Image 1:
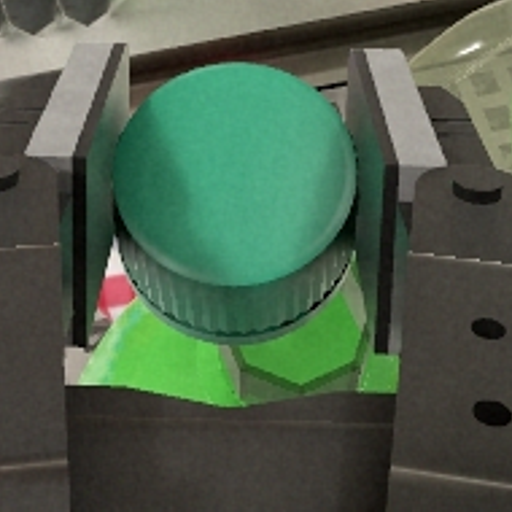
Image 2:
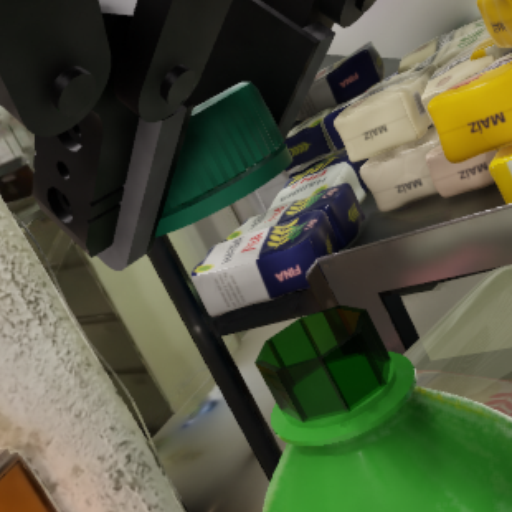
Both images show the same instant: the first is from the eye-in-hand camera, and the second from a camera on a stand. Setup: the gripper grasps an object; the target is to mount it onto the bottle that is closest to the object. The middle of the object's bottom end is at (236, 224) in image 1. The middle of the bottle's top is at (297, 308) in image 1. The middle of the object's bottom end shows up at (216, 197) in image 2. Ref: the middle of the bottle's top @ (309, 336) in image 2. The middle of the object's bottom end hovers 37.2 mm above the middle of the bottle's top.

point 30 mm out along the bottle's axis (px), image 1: (304, 217)
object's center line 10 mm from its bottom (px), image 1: (235, 188)
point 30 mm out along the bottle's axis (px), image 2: (246, 214)
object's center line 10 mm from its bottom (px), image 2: (191, 150)
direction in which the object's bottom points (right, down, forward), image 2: [0.47, 0.85, 0.21]
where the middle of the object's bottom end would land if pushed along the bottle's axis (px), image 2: (301, 360)
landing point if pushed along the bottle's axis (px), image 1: (238, 337)
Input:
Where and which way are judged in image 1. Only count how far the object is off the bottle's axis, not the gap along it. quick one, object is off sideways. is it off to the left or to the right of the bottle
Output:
to the left
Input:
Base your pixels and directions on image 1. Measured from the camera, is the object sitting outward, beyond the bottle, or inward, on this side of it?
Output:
Inward
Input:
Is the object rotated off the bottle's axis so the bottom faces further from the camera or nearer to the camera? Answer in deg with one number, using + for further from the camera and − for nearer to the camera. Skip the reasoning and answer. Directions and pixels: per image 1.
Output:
+1.4
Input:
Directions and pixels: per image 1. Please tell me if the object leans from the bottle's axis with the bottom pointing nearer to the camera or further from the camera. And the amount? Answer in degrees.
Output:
1.4° further
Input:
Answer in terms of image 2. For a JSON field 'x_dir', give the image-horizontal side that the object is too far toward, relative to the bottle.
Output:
left
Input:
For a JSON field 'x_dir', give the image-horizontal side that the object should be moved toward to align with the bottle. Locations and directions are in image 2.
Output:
right
